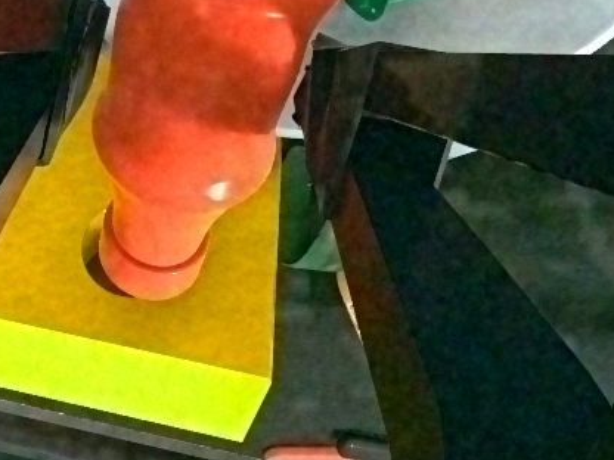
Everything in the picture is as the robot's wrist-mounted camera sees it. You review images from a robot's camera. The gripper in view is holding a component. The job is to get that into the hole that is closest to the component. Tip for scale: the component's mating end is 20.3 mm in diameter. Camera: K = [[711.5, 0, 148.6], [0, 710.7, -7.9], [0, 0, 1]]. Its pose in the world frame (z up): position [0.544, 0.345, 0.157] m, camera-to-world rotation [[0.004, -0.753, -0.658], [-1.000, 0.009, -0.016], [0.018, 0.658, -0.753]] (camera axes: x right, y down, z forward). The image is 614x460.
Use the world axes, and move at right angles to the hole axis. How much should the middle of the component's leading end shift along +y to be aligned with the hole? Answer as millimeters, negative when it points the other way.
2
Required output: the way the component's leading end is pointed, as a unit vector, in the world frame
[-0.98, 0.16, 0.09]
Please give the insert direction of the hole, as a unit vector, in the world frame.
[-1.00, 0.08, 0.00]
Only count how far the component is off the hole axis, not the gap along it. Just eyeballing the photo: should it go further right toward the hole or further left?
It should go further left.
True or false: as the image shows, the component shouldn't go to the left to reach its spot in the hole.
False
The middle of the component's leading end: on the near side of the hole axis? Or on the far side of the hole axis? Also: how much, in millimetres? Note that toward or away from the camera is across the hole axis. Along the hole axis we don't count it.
12 mm to the near side
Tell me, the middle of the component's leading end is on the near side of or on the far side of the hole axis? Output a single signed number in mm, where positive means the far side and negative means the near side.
-12
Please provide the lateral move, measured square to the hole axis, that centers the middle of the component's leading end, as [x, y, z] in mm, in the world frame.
[0.2, 2.1, -12.6]
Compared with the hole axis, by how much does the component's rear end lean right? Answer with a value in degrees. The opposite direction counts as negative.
4
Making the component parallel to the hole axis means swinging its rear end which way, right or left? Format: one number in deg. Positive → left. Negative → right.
4
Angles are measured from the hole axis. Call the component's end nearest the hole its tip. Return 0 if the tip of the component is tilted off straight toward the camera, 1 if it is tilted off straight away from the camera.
0
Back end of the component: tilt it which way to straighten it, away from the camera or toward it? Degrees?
Toward the camera, 6°
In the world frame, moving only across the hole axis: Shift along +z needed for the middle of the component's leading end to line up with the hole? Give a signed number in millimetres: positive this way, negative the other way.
-13
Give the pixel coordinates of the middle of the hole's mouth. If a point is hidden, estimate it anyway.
x=132, y=247
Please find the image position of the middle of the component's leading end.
x=149, y=254
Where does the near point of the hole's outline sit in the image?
x=124, y=296
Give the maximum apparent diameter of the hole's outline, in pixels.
102
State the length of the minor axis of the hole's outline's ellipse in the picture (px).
94
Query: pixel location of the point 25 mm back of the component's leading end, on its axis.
x=171, y=171
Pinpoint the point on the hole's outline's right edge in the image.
x=182, y=255
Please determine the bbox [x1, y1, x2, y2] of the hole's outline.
[81, 203, 182, 297]
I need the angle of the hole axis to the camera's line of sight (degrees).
29
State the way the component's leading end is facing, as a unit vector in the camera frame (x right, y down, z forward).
[-0.16, 0.80, 0.58]
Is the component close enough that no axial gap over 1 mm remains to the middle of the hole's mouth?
No
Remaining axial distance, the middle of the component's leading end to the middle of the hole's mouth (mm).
20 mm
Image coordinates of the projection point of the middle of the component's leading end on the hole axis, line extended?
x=138, y=198
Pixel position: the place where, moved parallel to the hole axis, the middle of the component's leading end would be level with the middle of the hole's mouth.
x=141, y=302
